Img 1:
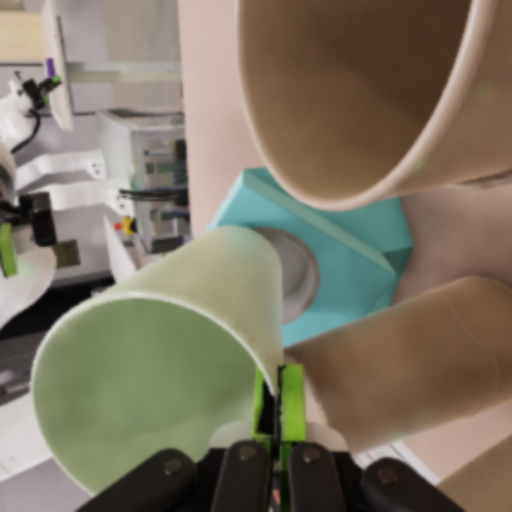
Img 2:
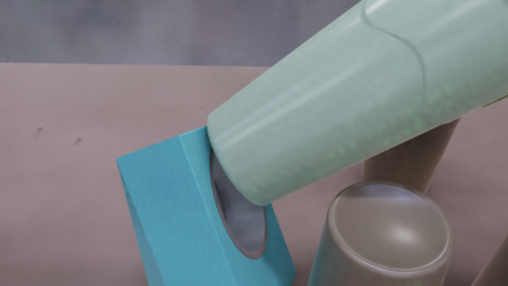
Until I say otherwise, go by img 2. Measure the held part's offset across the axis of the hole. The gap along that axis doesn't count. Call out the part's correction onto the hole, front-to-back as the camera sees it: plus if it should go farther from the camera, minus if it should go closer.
+5.3 mm

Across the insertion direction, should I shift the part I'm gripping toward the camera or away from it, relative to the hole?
I should shift it away from the camera.

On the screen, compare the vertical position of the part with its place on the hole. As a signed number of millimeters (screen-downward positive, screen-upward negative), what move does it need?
+22.5 mm

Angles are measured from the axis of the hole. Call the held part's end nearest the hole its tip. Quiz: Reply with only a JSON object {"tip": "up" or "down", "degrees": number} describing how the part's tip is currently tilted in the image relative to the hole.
{"tip": "down", "degrees": 11}
